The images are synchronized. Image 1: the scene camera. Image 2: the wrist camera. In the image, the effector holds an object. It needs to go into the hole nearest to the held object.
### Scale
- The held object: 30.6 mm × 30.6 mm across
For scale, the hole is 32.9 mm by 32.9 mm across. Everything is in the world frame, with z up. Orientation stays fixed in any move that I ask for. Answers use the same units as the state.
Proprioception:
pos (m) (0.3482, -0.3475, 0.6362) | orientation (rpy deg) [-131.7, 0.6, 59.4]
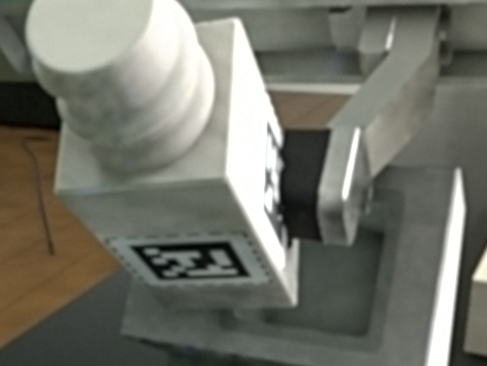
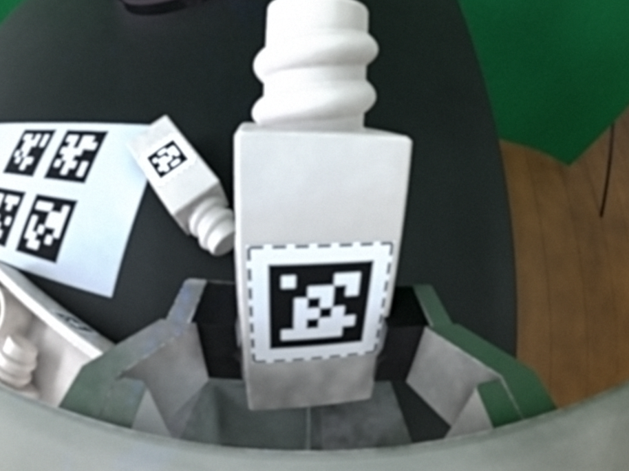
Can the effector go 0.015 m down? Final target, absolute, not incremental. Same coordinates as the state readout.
(0.3482, -0.3475, 0.6212)
